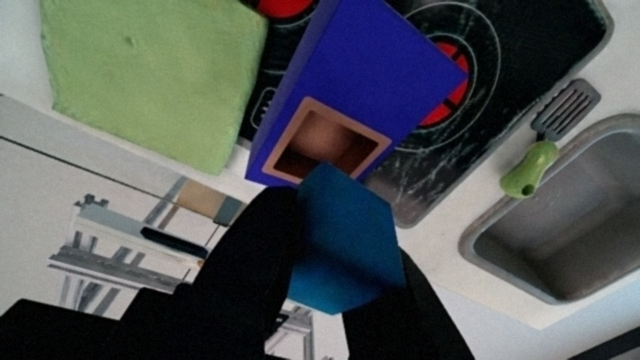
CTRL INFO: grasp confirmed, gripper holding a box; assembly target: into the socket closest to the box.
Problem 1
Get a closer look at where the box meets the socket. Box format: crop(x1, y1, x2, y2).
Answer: crop(200, 10, 480, 290)
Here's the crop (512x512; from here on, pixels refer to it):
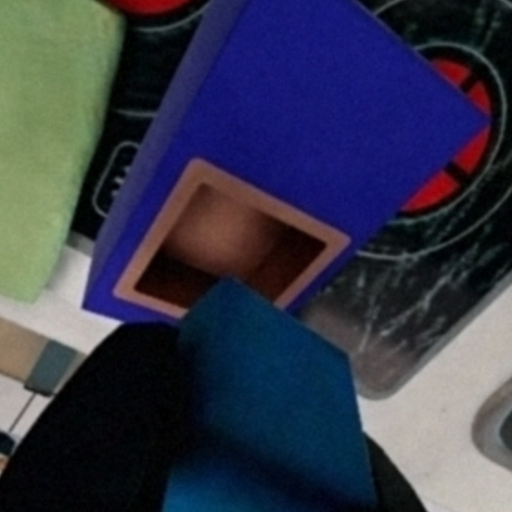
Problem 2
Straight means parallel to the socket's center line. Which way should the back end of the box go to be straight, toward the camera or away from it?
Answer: Away from the camera, by 6.2°.
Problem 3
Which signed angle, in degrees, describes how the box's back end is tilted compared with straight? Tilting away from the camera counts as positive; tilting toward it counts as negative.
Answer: -6.2°
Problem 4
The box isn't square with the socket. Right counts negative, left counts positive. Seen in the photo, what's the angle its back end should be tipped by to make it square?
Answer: -7.5°
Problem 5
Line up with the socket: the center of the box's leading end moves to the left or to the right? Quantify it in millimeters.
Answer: 0.5 mm left
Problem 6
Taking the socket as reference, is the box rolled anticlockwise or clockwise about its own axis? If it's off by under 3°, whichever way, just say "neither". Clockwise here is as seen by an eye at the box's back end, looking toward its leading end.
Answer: Clockwise
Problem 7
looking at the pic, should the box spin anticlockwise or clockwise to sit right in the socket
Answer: anticlockwise
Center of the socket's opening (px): (227, 268)
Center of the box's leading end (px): (239, 357)
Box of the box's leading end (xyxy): [135, 269, 351, 419]
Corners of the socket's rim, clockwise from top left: (201, 179), (330, 245), (246, 330), (131, 289)
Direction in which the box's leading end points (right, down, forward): [0.08, -0.67, 0.74]
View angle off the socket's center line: 42.2°
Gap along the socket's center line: 25.7 mm
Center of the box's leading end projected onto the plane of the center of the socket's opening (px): (229, 269)
